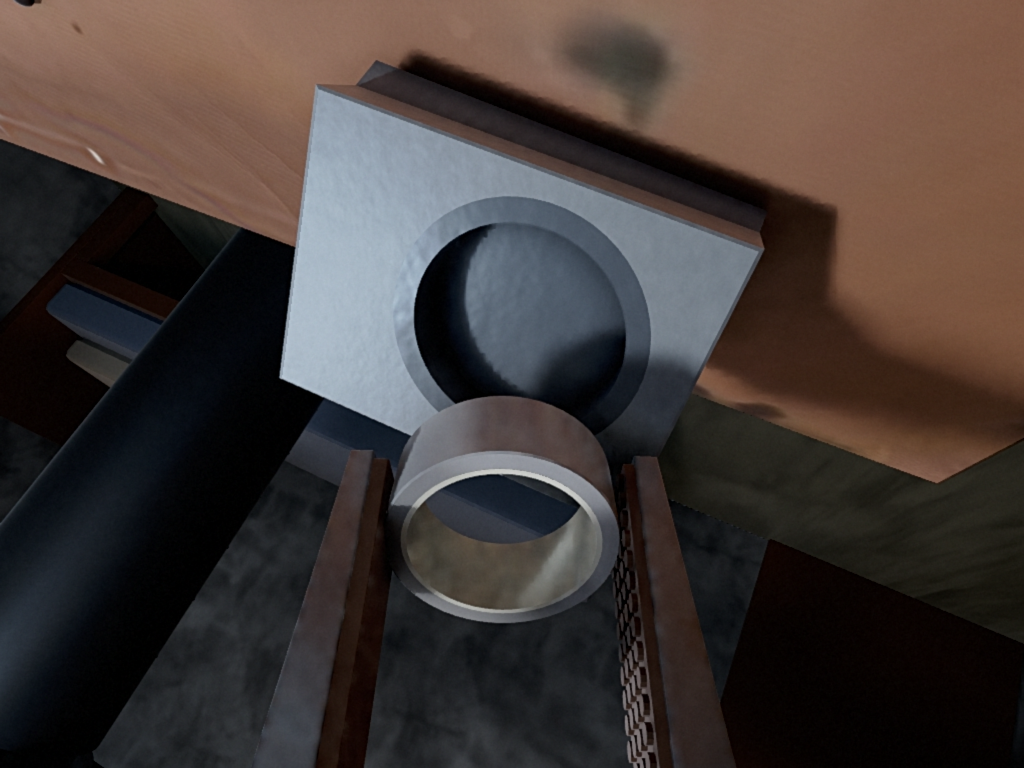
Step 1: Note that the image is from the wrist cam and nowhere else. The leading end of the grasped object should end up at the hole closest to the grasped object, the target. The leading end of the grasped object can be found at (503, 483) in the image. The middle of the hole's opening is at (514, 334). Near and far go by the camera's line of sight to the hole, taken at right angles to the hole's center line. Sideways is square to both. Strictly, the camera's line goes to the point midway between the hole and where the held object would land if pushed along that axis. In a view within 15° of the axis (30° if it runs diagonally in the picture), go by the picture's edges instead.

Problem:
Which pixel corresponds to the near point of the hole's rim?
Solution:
(572, 241)
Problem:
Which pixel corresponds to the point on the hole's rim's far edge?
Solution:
(466, 412)
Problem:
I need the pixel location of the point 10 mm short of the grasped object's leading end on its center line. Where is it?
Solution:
(502, 516)
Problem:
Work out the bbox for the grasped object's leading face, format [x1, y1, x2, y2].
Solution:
[398, 395, 609, 557]
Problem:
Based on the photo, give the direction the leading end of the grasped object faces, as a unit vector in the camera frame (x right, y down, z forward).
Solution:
[0.01, -0.53, 0.85]
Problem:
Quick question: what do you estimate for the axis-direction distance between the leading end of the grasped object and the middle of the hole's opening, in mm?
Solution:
11
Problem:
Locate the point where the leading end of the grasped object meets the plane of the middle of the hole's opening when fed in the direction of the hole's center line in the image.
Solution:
(517, 457)
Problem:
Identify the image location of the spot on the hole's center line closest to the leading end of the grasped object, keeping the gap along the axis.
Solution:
(498, 353)
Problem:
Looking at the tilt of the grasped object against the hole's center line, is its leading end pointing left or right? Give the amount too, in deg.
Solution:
17° left
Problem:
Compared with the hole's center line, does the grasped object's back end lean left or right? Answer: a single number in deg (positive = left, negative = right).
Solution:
-17
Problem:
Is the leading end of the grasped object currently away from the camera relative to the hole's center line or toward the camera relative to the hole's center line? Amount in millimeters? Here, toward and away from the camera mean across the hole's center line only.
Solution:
26 mm away
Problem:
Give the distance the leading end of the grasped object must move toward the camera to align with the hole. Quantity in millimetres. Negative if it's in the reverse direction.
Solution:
26
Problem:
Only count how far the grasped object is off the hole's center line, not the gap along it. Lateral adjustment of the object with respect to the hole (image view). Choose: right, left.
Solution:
Left
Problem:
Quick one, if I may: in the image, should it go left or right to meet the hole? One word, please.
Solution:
left
